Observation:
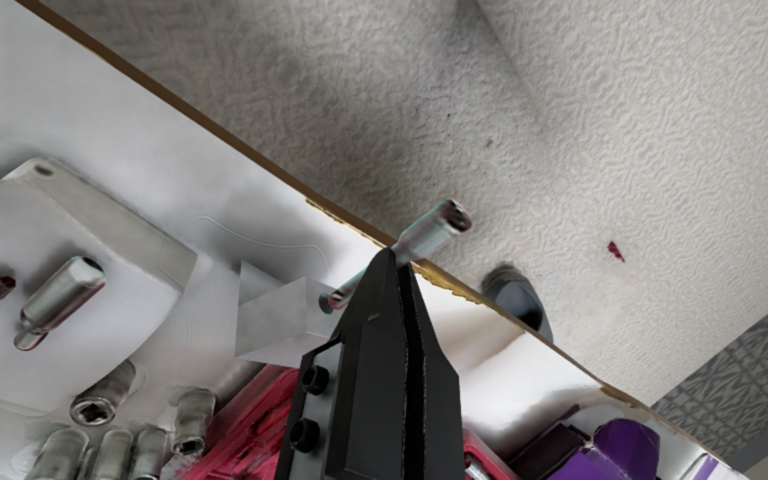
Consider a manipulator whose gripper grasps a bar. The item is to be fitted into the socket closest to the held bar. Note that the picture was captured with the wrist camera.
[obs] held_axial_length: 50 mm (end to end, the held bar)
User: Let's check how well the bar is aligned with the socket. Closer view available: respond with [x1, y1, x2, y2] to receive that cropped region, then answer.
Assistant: [270, 260, 370, 360]
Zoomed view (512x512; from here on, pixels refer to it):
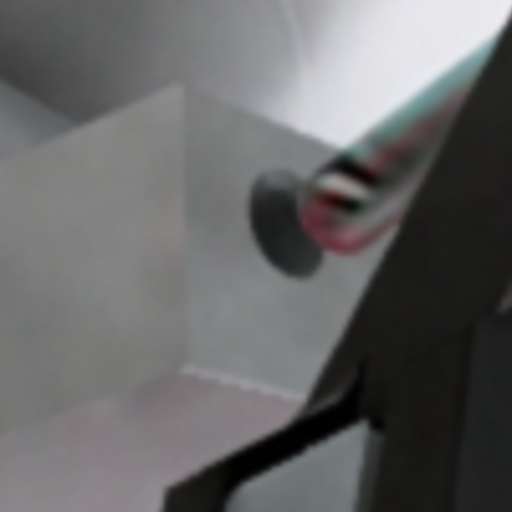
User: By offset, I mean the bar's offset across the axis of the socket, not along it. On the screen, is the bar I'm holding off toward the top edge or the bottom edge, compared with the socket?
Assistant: bottom
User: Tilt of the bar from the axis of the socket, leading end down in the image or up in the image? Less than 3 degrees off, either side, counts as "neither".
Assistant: Down
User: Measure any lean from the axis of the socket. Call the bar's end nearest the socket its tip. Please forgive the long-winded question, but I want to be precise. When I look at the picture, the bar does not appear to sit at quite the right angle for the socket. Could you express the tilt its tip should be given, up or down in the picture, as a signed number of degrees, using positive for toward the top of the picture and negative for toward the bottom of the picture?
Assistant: +11°
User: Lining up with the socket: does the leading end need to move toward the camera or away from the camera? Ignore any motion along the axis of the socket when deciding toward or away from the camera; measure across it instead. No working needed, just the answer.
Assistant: Away
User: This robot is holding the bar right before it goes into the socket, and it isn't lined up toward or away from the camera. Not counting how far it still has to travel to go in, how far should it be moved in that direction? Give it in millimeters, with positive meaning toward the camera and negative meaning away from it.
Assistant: -3.6 mm
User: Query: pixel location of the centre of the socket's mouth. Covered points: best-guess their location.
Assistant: [288, 222]
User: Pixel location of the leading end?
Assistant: [326, 219]
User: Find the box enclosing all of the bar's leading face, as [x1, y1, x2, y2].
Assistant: [290, 178, 361, 261]
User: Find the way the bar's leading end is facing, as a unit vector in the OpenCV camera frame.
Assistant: [-0.72, 0.54, 0.44]
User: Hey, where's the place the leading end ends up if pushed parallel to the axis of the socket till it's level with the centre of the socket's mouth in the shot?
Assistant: [259, 246]
